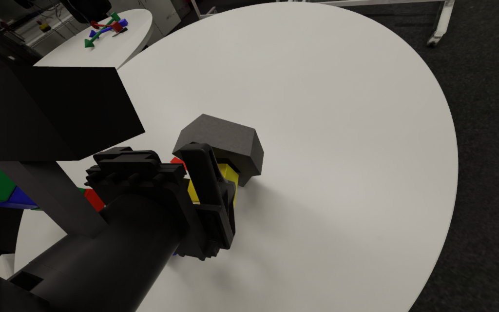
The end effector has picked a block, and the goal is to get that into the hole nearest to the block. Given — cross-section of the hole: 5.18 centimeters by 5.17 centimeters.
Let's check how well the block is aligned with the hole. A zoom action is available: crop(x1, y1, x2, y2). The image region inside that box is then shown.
crop(160, 90, 260, 190)
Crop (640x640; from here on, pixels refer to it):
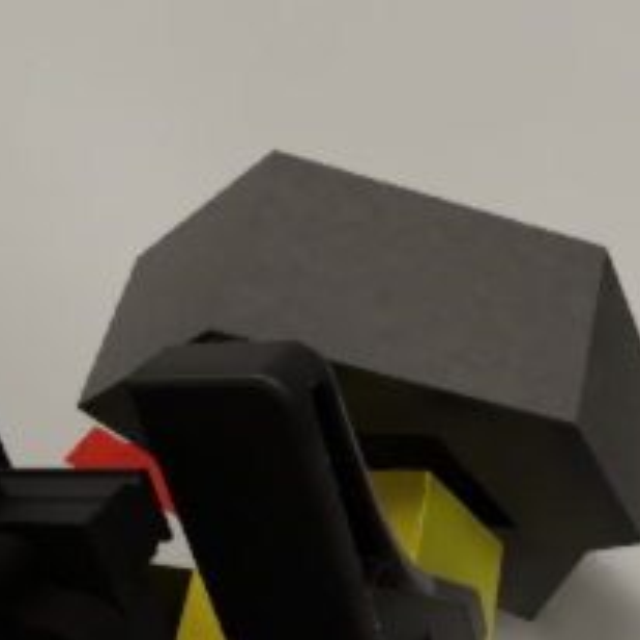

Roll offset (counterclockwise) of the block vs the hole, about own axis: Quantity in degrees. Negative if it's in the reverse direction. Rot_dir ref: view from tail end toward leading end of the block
-1

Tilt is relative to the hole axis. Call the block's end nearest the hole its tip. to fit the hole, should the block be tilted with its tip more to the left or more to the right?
right

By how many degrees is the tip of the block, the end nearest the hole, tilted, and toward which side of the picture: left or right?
4° to the left

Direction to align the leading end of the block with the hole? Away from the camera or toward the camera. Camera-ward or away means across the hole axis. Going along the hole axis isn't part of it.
toward

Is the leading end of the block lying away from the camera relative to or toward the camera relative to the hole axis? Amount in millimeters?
away, 8.4 mm

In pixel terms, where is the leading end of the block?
(369, 508)

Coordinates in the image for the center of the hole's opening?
(374, 481)

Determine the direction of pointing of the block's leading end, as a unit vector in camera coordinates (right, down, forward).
[0.09, -0.91, 0.41]

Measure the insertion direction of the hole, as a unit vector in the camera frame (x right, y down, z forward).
[0.16, -0.90, 0.41]

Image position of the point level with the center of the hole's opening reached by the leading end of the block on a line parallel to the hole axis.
(373, 492)

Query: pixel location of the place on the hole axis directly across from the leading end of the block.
(369, 497)

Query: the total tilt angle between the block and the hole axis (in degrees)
4°
